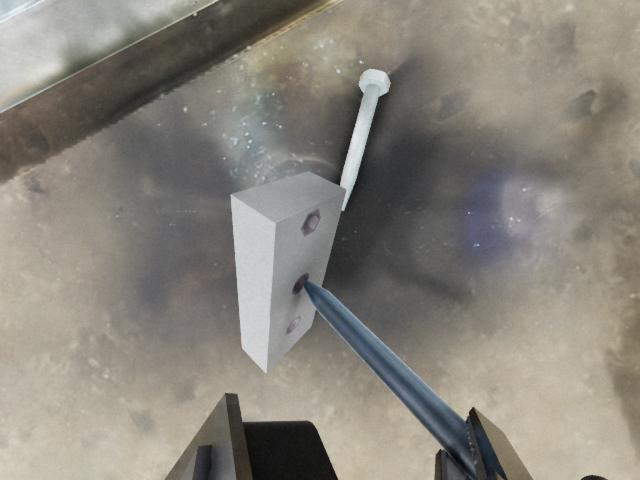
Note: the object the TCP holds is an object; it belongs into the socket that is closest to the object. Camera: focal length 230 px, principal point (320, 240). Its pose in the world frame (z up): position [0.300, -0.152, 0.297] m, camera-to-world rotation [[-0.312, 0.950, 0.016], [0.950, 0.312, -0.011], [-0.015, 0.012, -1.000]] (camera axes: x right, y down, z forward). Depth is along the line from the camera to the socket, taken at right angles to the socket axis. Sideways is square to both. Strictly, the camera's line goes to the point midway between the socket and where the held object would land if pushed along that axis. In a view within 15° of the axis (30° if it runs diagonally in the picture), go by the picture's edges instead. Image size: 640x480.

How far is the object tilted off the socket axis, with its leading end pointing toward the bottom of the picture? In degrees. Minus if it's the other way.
-7
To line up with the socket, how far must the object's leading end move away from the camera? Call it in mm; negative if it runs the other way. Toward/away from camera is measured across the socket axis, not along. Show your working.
Leading end at (305, 282), socket at (300, 283)
Gap along the axis ≈ 4.4 mm
Pushed straight in, it lands at (301, 279)
Its miss has a component of 2.2 px nearer to the camera
Scale that way ≈ 0.5 px/mm
Offset = 2.2 / 0.5 = 4.4 mm
=> +4.4
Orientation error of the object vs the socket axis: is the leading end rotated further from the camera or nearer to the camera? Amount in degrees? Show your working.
If it were straight, the object would be seen about 69° from end-on
It's seen about 54° from end-on
Its tail end leans 69 - 54 = 15° nearer to the camera, so its leading end points further from the camera
=> 15° further
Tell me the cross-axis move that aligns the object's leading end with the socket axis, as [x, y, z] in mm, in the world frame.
[4.0, 0.5, -3.3]
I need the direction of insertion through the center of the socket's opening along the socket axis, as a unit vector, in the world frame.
[-0.21, -0.89, -0.41]
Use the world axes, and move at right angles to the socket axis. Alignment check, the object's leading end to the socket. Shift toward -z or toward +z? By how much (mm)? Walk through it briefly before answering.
Move toward the bottom of the picture ≈ 2.9 mm, along [0.93, -0.31, 0.21]
Move further from the camera ≈ 4.3 mm, along [0.31, 0.33, -0.89]
z: 2.9 × 0.21 + 4.3 × -0.89 = -3.2 mm
=> 3.2 mm -z
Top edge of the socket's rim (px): (307, 275)
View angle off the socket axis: 68°
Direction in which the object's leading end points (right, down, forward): [-0.61, -0.46, 0.64]
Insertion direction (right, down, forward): [-0.77, -0.48, 0.41]
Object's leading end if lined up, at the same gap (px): (304, 287)
